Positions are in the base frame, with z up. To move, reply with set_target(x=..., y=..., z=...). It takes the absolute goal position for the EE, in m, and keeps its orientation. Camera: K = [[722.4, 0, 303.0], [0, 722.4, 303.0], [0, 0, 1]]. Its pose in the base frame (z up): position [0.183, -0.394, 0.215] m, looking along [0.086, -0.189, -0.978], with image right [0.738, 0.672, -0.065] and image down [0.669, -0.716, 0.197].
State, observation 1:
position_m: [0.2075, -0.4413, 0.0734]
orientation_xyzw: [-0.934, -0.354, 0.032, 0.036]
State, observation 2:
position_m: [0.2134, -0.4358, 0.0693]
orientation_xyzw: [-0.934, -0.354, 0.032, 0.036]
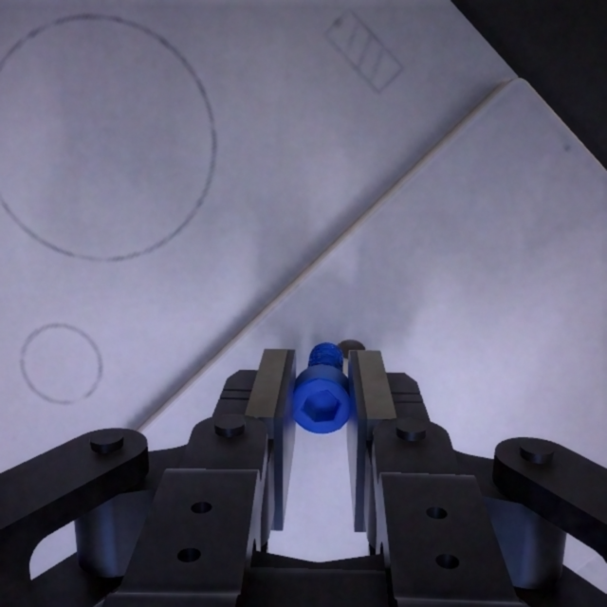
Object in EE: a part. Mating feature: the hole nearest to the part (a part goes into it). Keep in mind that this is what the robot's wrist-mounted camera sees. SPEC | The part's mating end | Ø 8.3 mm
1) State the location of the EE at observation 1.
[0.2075, -0.4413, 0.0734]

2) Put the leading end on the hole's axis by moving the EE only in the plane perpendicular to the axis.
set_target(x=0.2184, y=-0.4327, z=0.0693)

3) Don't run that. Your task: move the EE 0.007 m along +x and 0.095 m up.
set_target(x=0.2204, y=-0.4358, z=0.1643)
